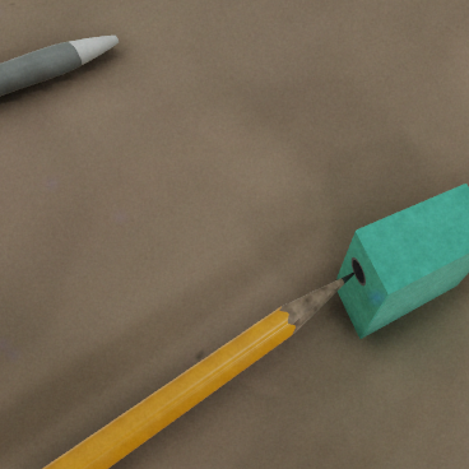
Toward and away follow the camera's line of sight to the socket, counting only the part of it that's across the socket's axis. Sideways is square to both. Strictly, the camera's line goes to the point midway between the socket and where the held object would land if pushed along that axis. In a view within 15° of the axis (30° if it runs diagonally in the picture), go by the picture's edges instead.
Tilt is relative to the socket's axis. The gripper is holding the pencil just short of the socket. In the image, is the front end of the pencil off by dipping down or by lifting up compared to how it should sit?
up
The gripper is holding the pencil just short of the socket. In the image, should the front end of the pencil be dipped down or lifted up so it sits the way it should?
down
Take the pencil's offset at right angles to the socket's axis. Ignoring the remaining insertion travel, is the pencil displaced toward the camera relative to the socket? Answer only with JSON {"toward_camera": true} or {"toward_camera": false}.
{"toward_camera": false}
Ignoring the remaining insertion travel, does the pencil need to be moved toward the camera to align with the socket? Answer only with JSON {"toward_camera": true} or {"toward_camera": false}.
{"toward_camera": true}
